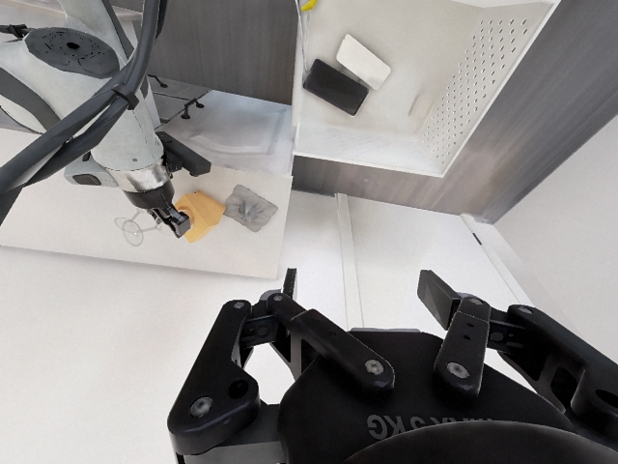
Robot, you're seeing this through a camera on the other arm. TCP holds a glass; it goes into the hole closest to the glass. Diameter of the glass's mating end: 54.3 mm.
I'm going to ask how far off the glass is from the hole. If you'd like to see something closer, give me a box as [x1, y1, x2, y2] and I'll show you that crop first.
[110, 170, 220, 280]
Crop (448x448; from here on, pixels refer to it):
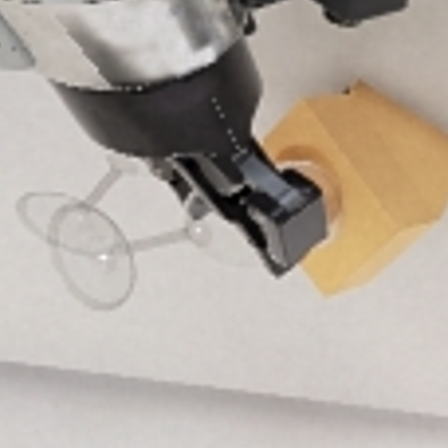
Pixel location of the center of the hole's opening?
(306, 187)
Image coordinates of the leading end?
(309, 204)
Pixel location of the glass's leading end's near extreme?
(342, 197)
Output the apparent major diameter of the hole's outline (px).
90 px
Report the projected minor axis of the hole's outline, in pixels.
68 px
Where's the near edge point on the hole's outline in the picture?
(340, 180)
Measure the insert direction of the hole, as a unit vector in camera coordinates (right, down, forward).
[0.27, -0.22, 0.94]
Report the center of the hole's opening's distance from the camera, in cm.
64.9 cm
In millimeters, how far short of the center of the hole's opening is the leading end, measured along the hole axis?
Can't tell exactly from this far: roughly 0 to 35 mm. A closer look would help.
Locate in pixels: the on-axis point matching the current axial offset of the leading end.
(283, 192)
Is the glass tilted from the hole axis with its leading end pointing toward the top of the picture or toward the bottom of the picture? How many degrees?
Up, 1°
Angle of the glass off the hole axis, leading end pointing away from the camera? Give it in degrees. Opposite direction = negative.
-1
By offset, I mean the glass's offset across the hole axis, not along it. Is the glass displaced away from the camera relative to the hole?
No
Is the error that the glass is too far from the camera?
No
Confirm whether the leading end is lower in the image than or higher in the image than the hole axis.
Lower
